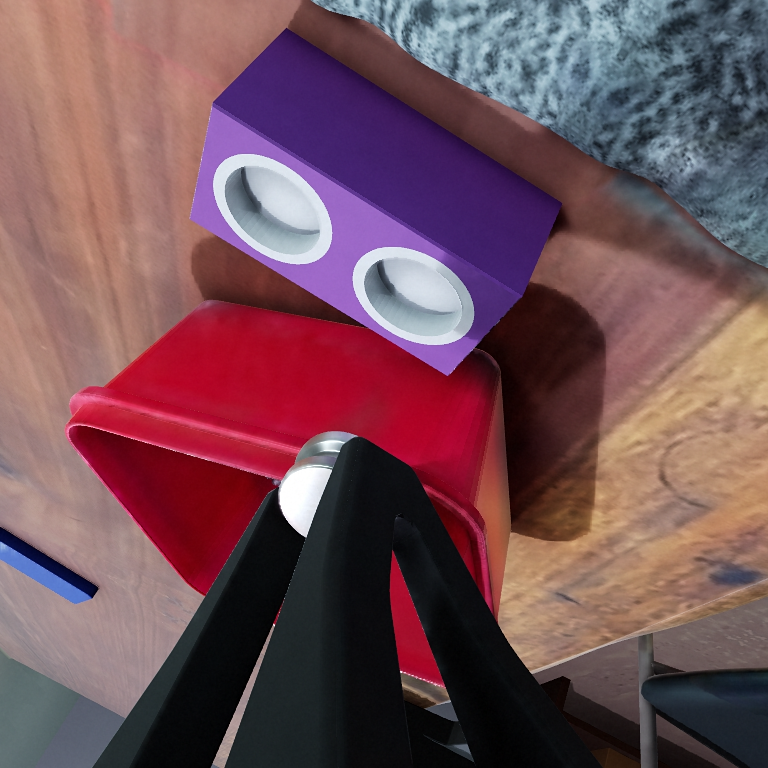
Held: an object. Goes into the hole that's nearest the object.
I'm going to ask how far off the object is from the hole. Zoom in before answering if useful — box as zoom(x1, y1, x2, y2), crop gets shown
zoom(160, 230, 580, 650)
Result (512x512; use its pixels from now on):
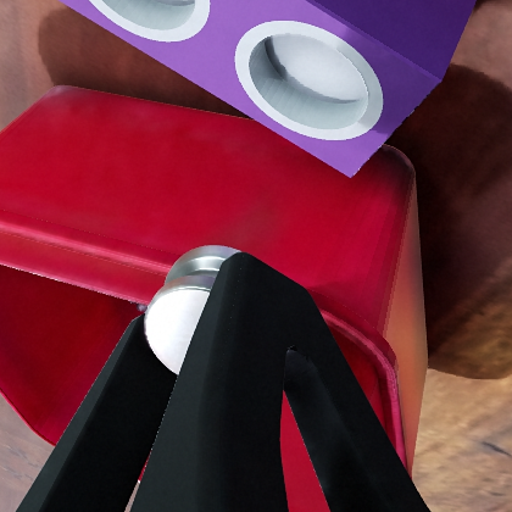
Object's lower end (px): [224, 293]
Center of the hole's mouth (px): [307, 83]
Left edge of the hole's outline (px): [250, 53]
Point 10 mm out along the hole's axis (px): [283, 126]
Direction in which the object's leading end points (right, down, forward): [0.23, -0.46, 0.86]
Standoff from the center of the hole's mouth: 37.2 mm
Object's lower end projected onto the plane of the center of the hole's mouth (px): [317, 115]
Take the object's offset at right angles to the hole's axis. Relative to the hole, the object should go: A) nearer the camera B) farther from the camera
A
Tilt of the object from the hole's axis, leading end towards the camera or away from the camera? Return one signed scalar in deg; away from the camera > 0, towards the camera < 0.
25
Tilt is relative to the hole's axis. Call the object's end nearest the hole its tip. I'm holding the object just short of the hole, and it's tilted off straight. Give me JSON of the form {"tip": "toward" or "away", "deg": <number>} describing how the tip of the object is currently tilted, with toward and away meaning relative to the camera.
{"tip": "away", "deg": 25}
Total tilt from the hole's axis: 25 degrees
